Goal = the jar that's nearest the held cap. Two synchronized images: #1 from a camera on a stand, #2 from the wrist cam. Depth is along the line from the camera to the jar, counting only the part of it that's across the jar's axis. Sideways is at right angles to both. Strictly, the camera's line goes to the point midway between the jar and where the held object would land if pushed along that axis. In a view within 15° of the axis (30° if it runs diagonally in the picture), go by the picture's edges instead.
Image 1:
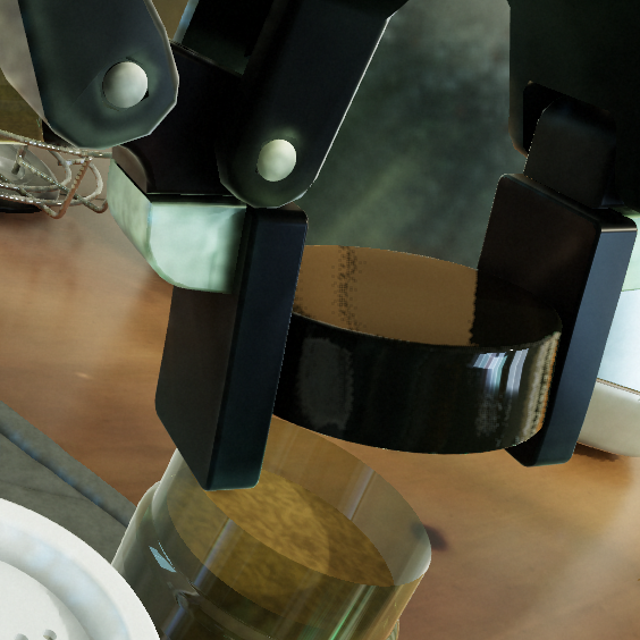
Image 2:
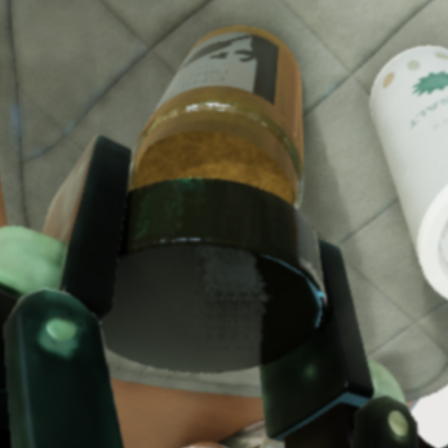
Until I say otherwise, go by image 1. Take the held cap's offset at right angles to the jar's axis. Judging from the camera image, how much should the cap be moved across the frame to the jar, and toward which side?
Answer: 2.1 mm toward the left
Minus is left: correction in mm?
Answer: -2.1 mm
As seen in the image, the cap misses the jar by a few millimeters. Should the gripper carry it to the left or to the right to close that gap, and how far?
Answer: To the left, 2.1 mm
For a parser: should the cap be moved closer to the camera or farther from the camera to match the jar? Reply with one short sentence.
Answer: It should be moved farther from the camera.
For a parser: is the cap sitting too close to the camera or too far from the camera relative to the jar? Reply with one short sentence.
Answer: It is too close to the camera.
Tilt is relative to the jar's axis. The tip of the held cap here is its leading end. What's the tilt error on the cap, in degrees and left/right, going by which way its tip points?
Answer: 17° right
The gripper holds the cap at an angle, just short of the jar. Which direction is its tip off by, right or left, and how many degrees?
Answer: Right, 17 degrees
